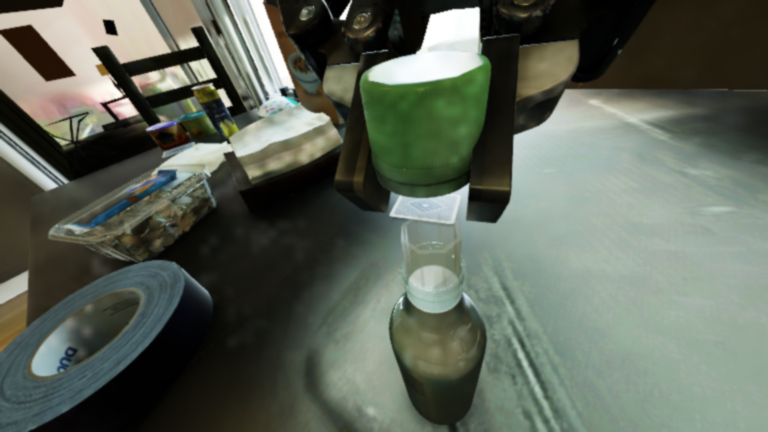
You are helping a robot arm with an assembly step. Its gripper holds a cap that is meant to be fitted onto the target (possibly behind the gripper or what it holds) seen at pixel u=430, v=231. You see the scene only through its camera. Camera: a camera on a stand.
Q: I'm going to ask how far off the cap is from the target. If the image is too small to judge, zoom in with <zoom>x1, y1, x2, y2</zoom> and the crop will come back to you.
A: <zoom>230, 0, 590, 360</zoom>
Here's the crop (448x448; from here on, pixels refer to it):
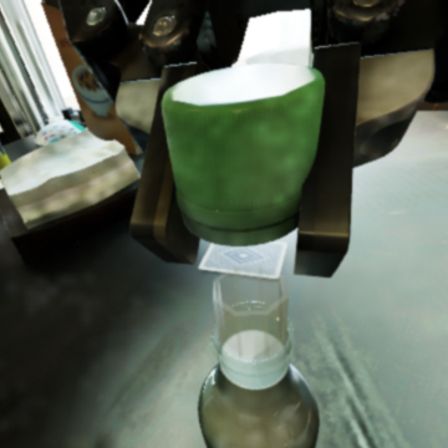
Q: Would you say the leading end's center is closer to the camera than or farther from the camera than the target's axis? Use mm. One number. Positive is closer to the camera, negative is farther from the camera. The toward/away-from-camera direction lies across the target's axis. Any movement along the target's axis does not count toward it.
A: +3.6
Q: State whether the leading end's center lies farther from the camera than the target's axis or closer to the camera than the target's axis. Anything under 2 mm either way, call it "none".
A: closer
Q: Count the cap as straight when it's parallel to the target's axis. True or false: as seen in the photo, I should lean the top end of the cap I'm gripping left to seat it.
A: True
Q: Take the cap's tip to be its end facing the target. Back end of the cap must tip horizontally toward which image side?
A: Left
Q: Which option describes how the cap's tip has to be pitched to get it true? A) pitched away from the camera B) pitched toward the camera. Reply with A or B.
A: B
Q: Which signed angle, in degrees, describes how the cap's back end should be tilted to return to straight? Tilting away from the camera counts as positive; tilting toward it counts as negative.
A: +2.9°
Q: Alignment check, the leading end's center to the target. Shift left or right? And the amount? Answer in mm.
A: 0.4 mm right
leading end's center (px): [242, 208]
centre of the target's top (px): [249, 287]
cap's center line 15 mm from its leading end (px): [240, 133]
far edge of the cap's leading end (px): [240, 179]
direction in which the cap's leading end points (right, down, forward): [0.14, 0.72, 0.68]
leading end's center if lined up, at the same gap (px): [243, 199]
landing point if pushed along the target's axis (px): [248, 297]
